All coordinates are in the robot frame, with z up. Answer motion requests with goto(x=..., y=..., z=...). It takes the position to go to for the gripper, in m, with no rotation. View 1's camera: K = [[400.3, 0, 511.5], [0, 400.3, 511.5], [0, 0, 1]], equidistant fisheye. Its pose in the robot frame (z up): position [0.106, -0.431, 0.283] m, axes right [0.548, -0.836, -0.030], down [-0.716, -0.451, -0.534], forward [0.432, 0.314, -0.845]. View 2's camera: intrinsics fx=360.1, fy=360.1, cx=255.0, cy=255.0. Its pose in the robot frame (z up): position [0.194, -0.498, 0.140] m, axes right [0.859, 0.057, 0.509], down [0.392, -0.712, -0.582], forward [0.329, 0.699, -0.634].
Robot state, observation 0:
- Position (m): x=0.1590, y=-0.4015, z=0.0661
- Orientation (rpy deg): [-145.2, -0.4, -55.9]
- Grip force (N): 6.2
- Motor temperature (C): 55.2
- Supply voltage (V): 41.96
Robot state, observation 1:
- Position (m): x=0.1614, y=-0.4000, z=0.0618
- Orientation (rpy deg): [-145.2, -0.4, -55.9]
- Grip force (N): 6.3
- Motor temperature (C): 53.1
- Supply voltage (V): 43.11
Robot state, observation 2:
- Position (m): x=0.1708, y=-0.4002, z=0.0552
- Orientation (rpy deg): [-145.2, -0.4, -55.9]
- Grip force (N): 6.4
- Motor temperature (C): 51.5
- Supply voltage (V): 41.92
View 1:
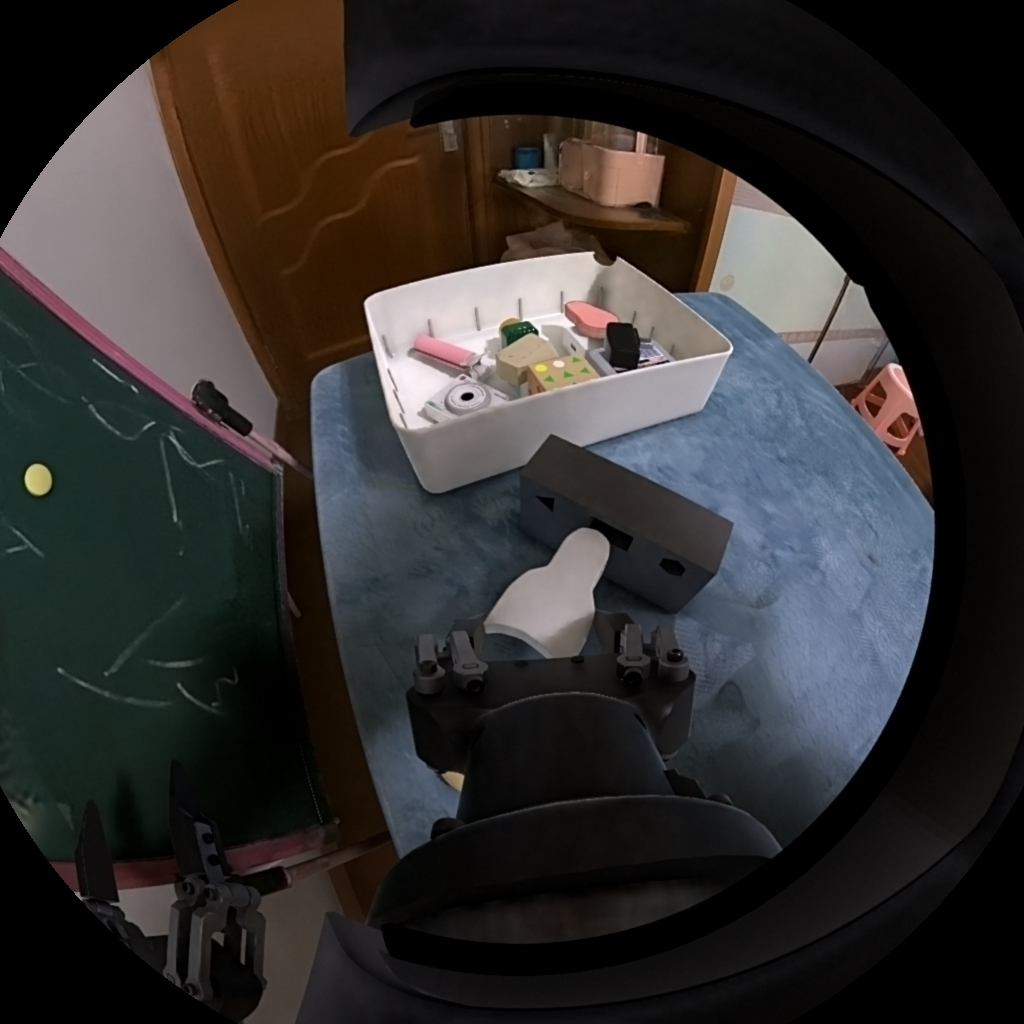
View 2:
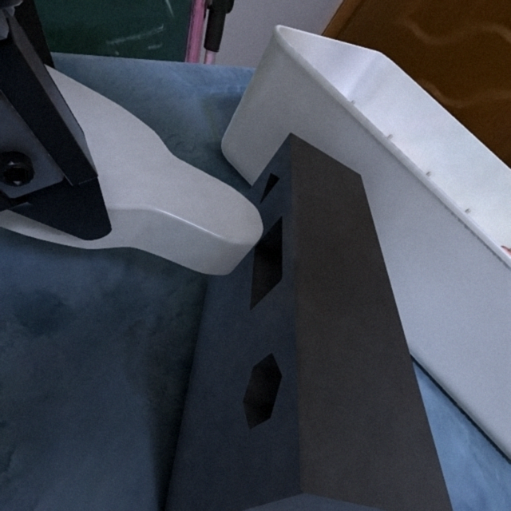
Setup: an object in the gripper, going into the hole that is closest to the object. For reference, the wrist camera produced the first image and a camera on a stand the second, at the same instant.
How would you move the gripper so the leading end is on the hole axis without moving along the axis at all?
goto(x=0.1708, y=-0.4069, z=0.0569)

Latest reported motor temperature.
51.5 C
